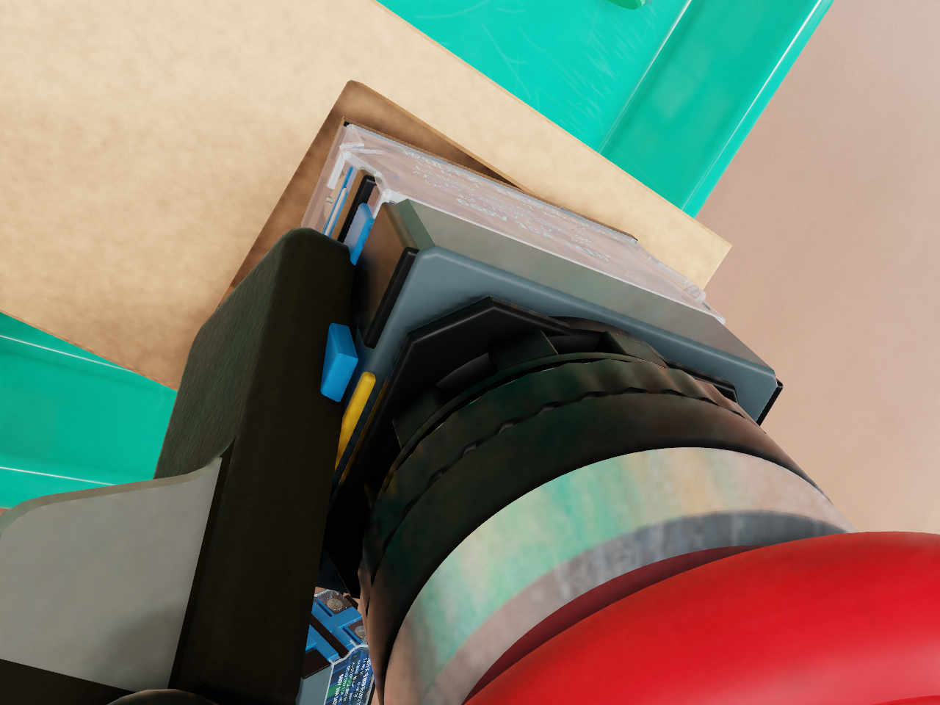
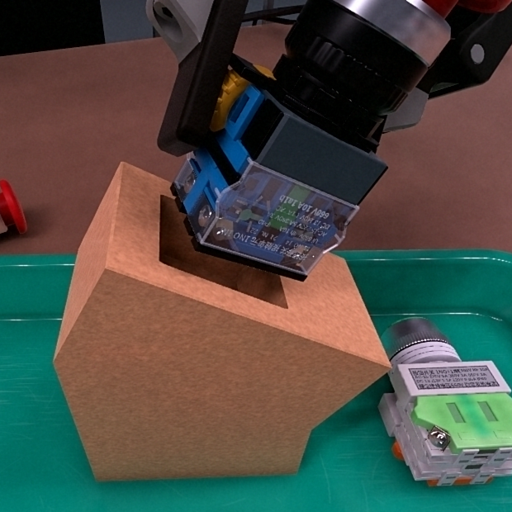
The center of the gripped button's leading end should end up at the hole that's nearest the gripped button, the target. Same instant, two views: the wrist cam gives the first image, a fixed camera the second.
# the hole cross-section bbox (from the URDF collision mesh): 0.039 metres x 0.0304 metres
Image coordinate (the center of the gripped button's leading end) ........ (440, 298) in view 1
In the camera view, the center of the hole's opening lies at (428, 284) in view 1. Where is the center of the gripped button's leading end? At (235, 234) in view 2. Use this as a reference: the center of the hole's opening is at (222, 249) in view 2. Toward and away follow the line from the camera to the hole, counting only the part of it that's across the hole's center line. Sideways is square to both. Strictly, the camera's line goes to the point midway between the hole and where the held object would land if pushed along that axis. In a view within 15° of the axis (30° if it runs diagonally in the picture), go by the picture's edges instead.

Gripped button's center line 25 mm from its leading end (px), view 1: (497, 406)
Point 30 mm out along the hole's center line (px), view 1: (513, 377)
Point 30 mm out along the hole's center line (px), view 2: (285, 165)
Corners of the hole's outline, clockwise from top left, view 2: (160, 193), (270, 240), (289, 310), (158, 262)
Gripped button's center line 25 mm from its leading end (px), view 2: (286, 156)
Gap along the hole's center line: 6.2 mm
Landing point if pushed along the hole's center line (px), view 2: (223, 250)
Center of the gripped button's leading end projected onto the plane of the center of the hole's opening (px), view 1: (426, 282)
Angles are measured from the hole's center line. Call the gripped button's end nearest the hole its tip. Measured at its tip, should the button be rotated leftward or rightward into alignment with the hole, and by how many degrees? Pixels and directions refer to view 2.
Leftward, 3°
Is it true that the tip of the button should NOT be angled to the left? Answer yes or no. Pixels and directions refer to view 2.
no
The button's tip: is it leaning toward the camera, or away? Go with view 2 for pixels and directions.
toward
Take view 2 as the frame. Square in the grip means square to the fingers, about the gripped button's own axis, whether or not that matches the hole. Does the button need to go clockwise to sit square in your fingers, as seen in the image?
Yes
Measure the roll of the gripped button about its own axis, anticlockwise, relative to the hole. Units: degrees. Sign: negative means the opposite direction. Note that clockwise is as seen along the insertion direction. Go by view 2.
10
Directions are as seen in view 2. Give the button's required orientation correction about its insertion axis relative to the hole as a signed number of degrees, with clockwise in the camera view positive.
10°
